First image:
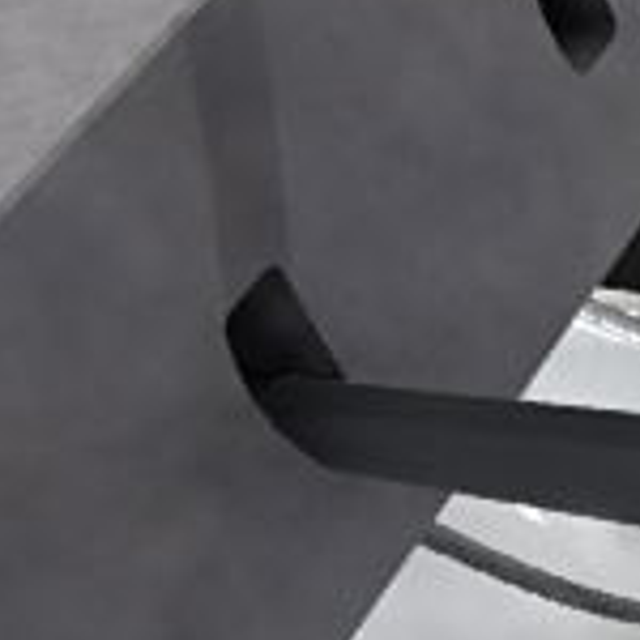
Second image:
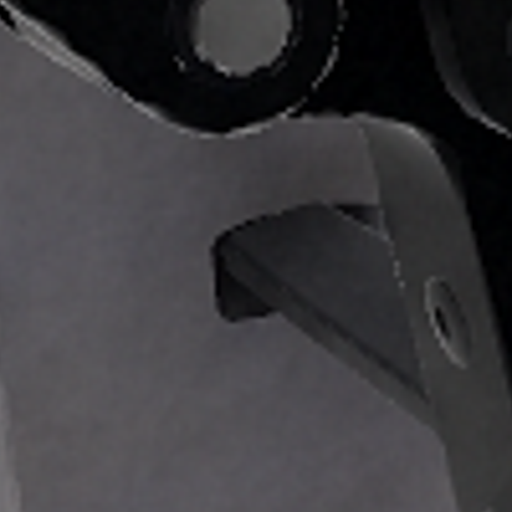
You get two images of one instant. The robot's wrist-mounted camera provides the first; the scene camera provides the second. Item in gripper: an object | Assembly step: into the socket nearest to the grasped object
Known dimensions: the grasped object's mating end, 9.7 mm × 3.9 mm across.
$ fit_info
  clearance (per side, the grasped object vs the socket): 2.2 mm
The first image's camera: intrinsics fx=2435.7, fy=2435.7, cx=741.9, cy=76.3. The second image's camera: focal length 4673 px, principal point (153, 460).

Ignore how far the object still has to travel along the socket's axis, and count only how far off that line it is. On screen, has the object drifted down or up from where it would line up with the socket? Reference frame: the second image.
Up
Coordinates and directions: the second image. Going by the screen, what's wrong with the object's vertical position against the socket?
It's high
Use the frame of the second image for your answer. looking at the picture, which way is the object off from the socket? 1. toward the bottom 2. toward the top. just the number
2
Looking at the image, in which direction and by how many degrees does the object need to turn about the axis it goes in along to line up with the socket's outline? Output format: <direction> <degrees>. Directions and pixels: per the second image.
clockwise 9
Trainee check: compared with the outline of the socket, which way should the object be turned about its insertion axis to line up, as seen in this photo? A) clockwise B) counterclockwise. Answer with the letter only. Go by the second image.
A
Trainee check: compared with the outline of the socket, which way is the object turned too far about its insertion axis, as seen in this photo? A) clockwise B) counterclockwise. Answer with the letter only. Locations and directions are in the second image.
B
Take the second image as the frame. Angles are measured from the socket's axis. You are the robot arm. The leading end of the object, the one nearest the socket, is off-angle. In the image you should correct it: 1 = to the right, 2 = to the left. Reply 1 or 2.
1
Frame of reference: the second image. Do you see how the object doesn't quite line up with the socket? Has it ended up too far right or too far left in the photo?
It's ended up too far left.
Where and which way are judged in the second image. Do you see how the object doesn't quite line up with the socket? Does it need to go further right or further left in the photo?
It needs to go further right.
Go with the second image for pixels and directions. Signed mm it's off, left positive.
3 mm
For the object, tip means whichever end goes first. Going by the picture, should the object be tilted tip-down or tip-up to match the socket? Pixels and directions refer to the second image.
tip-up
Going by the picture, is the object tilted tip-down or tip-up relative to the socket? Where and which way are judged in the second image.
tip-down
